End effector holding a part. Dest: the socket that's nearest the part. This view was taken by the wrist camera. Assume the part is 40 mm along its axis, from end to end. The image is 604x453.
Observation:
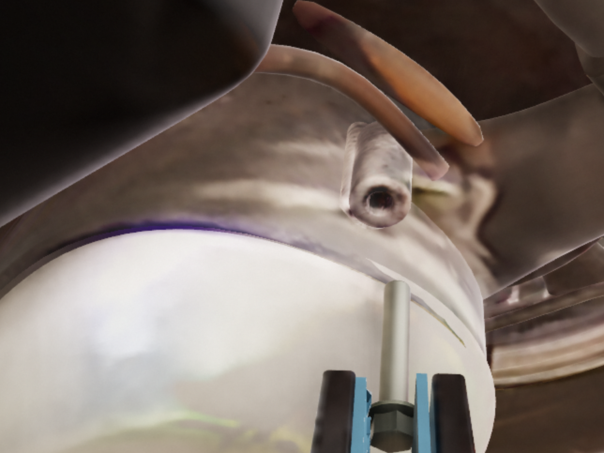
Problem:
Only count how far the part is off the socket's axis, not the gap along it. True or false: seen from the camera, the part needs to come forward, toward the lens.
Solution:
True
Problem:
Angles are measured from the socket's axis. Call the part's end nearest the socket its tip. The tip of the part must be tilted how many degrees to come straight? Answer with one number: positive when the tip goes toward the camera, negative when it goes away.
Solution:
-6.6°
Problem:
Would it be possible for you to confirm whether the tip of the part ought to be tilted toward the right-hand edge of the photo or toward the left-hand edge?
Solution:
It ought to be tilted toward the right-hand edge.
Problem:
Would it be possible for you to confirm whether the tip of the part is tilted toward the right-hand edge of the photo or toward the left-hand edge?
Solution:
It is tilted toward the left-hand edge.
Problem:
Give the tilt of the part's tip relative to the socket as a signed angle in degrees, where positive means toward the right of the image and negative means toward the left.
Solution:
-1.8°
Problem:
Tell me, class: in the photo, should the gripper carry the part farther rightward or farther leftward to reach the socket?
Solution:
It should carry it farther leftward.
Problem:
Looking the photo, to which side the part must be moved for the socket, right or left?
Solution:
Left
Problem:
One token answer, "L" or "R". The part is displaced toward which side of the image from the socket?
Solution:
R
